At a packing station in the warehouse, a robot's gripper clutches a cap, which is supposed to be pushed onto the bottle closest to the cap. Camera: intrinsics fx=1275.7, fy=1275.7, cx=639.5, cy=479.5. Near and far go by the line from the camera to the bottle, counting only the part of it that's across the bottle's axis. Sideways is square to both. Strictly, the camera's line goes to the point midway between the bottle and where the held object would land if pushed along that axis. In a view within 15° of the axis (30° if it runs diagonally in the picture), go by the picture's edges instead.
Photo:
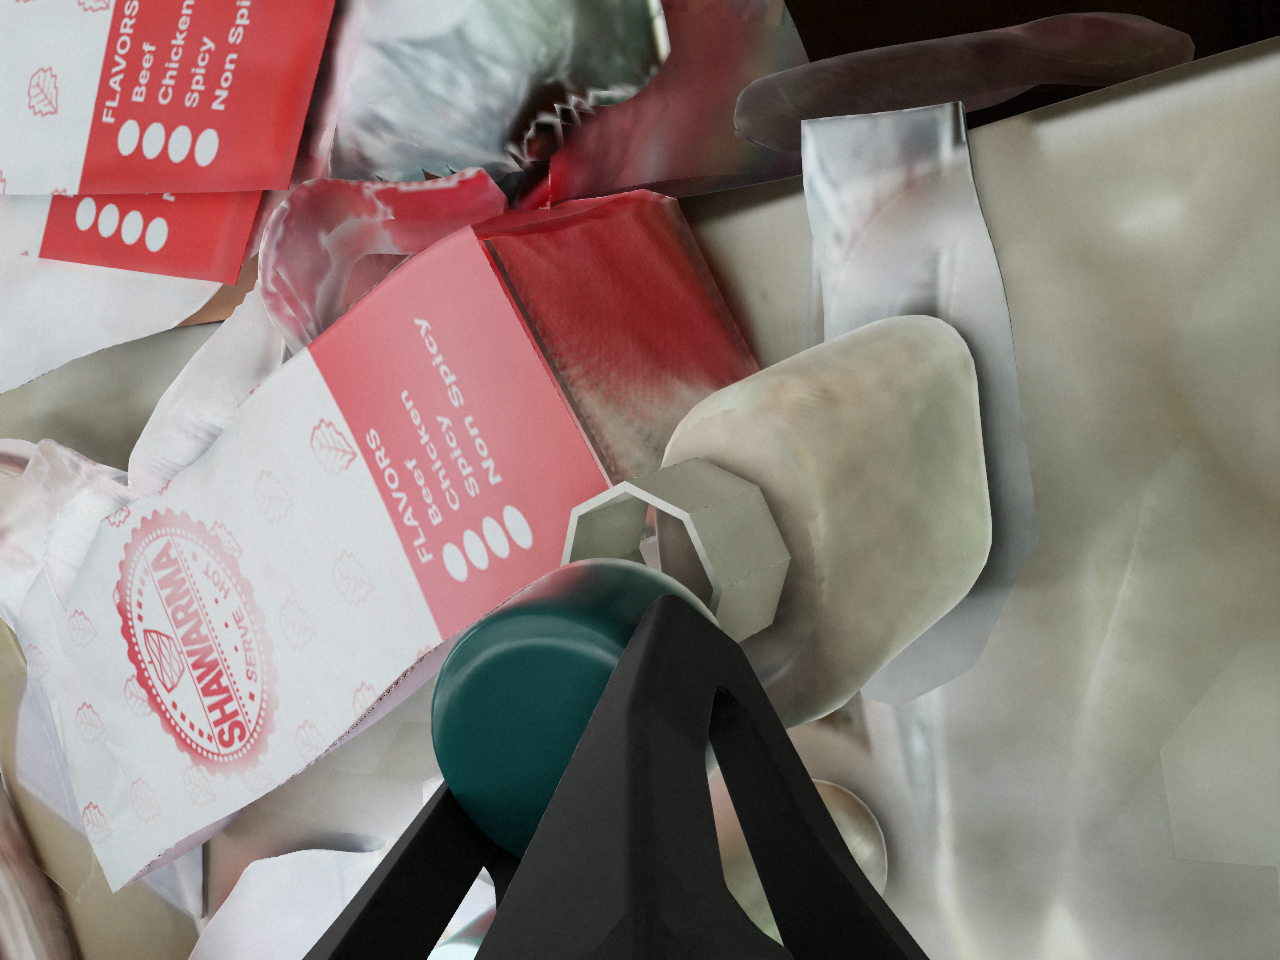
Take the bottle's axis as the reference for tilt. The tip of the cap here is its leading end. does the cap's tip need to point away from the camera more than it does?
no
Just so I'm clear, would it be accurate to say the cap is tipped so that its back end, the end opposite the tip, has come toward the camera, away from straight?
Yes
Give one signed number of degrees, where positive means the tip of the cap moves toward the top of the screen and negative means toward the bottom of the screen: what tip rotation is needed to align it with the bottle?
-9
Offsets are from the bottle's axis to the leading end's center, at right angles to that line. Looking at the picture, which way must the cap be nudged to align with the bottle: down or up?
Up
